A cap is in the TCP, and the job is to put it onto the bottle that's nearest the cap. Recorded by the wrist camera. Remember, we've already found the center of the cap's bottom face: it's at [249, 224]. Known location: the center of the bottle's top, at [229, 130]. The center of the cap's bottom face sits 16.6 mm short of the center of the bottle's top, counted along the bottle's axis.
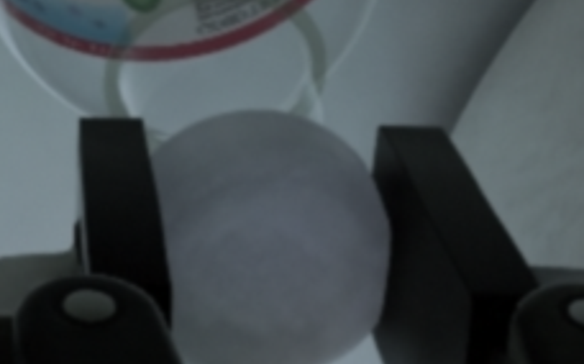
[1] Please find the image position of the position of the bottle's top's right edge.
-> [323, 107]

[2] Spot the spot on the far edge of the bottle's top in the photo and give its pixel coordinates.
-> [246, 198]

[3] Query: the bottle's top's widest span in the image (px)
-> 191 px

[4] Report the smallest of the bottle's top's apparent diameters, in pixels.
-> 144 px

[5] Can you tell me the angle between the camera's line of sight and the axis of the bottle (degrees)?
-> 40.7°

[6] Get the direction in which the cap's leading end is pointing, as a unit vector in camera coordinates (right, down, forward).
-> [0.01, -0.39, 0.92]

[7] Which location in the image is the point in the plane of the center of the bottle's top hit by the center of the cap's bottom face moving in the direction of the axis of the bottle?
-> [224, 128]

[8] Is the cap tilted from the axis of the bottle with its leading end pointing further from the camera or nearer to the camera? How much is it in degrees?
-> further, 13.9°

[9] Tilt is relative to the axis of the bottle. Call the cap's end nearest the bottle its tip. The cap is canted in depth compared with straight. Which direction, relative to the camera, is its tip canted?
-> Away from the camera
